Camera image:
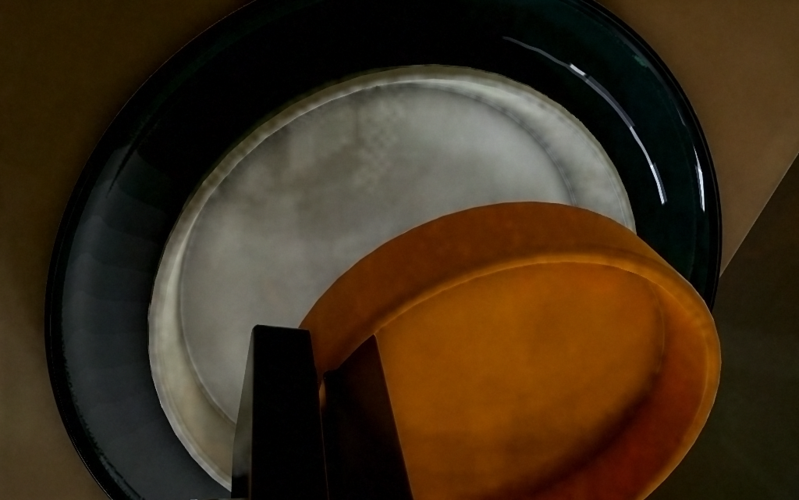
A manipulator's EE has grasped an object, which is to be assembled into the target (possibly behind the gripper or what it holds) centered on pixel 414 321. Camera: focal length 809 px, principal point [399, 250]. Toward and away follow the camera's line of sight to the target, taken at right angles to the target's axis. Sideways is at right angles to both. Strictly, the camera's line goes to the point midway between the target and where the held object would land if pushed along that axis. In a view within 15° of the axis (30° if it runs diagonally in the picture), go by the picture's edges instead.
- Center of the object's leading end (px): [481, 376]
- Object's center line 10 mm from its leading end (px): [505, 428]
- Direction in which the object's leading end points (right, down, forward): [-0.23, -0.56, 0.80]
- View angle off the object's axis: 47°
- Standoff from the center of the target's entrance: 36.6 mm
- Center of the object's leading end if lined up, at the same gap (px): [488, 436]
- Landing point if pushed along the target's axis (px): [406, 271]
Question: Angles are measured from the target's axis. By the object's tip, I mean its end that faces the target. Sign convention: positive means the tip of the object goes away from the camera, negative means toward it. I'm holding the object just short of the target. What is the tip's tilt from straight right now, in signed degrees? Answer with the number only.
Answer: -8
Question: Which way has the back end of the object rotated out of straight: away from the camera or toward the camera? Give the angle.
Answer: Away from the camera, 8°
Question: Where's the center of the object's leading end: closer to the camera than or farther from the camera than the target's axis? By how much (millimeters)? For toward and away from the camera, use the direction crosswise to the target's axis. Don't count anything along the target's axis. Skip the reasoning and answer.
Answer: 9.9 mm closer
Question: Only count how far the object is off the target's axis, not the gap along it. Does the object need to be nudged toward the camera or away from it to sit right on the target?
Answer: Away from it
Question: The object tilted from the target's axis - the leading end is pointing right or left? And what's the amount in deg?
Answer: 8° right
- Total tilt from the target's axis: 11°
